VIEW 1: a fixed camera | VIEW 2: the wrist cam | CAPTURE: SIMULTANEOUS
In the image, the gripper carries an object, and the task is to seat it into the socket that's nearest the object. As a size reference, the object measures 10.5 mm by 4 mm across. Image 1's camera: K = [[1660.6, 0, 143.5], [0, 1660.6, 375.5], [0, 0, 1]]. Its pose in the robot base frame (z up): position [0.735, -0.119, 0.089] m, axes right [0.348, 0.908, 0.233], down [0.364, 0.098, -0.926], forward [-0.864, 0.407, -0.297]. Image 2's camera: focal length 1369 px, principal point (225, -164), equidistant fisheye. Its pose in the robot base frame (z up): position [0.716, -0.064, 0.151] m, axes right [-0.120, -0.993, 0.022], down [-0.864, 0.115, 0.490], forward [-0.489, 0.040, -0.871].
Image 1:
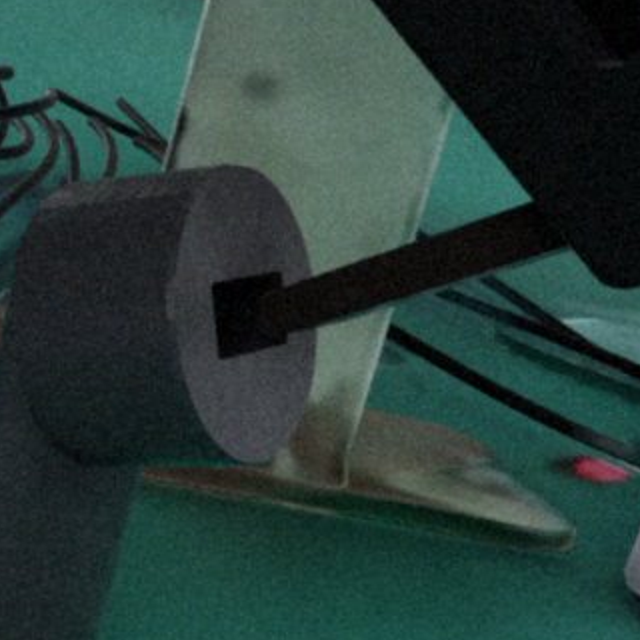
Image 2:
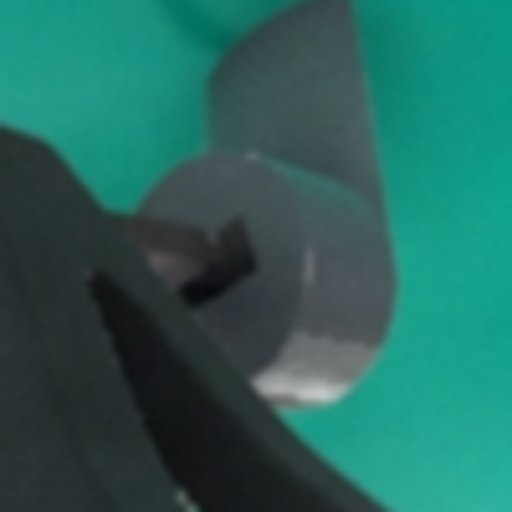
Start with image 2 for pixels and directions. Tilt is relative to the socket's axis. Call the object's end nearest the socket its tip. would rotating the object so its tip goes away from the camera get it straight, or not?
no
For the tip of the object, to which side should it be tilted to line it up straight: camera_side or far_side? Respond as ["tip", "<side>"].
["tip", "camera_side"]
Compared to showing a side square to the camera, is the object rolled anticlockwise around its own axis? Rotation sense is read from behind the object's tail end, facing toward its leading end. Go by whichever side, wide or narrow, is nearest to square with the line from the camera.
Yes
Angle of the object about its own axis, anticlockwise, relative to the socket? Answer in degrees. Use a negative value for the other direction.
0.3
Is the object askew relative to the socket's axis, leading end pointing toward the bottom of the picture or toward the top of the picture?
Up
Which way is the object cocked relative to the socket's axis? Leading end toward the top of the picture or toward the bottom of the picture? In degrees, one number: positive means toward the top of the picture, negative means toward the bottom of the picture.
2.9
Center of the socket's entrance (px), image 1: (251, 314)
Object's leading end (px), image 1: (291, 312)
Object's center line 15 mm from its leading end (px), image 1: (430, 266)
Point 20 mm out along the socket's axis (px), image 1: (464, 300)
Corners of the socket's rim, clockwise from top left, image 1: (211, 283), (281, 270), (288, 343), (218, 361)
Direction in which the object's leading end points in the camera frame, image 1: [-0.69, 0.22, 0.68]
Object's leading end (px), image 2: (177, 267)
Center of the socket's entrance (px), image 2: (204, 271)
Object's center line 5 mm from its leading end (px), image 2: (155, 264)
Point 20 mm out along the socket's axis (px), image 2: (70, 237)
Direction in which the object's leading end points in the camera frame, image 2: [0.41, 0.33, 0.85]
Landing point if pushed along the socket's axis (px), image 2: (201, 273)
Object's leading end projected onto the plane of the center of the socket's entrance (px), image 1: (253, 314)
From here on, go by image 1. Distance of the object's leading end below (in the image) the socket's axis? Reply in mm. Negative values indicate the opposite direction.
0.0
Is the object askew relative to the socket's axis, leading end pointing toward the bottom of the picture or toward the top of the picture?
Down
